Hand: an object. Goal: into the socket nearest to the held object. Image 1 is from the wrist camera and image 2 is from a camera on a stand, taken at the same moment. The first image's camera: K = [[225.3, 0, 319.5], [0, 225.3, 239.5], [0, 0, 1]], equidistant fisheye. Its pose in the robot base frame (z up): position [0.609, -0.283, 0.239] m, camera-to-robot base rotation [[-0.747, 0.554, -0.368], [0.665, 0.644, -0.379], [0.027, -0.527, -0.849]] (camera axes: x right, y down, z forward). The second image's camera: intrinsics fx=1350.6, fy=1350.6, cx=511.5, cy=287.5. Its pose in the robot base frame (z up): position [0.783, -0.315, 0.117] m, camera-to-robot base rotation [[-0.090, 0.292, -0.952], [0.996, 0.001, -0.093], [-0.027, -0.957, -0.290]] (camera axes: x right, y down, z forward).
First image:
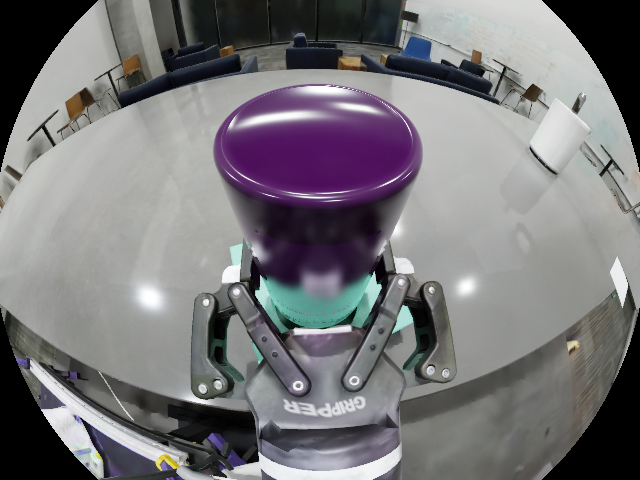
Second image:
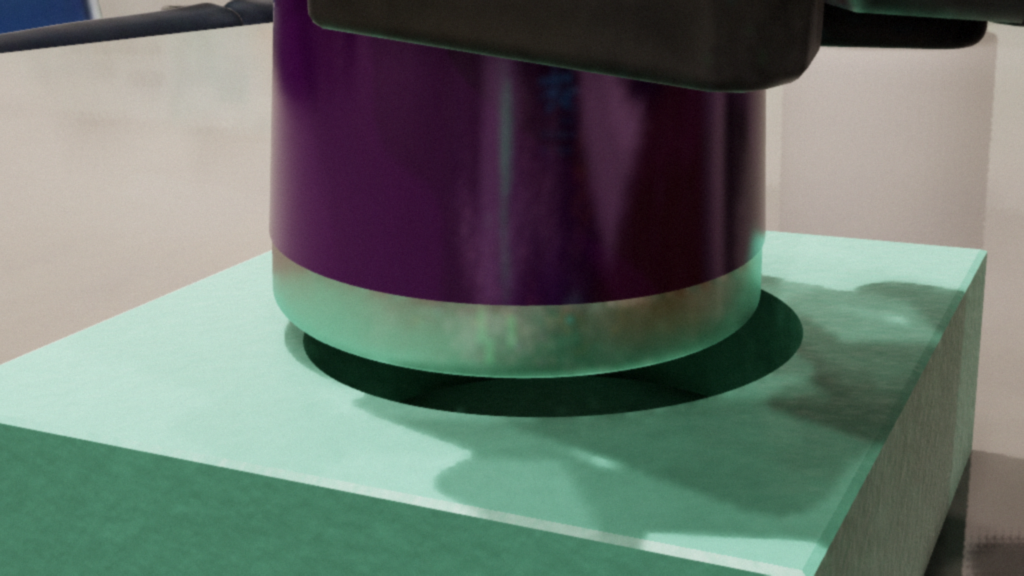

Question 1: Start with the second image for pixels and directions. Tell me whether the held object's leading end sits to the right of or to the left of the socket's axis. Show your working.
Bottom at (516, 286), socket at (551, 323)
Gap along the axis ≈ 5.1 mm
Pushed straight in, it lands at (517, 314)
Its miss has a component of 34.1 px to the left
Scale that way ≈ 5.77 px/mm
Offset = 34.1 / 5.77 = 5.9 mm
Final answer: left

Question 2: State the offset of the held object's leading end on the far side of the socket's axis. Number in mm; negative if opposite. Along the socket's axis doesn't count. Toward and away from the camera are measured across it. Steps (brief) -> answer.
The second image: bottom at (516, 286), socket at (551, 323)
The first image: bottom at (316, 282), socket at (316, 292)
Let g be the gap along the axis, d the offset away from the second image's camera, and s the offset to the right in the second image
s ≈ -5.9 mm
In the second image it looks 6.5 mm out along the axis: 0.95 g + 0.32 d = 6.5
In the first image it looks -0.9 mm across the axis (right is positive): 0.66 d + 0.75 s = -0.9
Solving: g = 5.0 mm, d = 5.3 mm
Final answer: 5.3

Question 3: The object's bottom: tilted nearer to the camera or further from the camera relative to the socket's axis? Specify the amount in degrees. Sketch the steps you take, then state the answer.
If it were straight, the object would be seen about 73° from end-on
It's seen about 71° from end-on
Its upper end leans 73 - 71 = 2° nearer to the camera, so its bottom points further from the camera
Final answer: 2° further
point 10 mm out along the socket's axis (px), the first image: (316, 288)
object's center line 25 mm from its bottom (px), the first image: (316, 272)
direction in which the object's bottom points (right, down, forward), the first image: [-0.02, 0.48, 0.88]
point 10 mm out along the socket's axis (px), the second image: (550, 266)
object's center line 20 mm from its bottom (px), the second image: (517, 175)
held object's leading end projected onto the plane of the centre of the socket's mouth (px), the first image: (316, 284)
